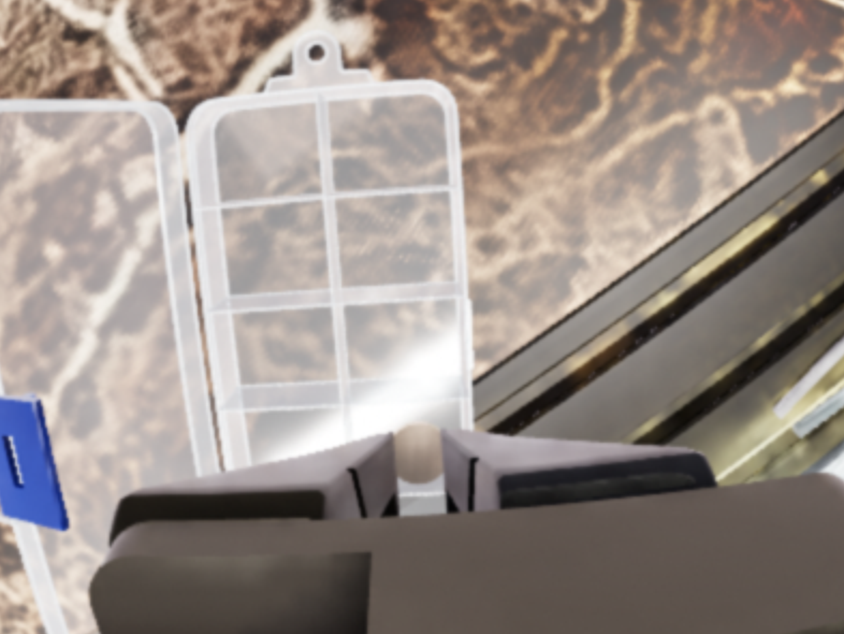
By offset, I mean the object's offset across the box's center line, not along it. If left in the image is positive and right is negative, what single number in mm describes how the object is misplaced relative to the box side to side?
-3 mm

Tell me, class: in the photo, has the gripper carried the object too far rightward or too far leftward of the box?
It has carried it too far rightward.

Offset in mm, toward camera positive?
-10 mm
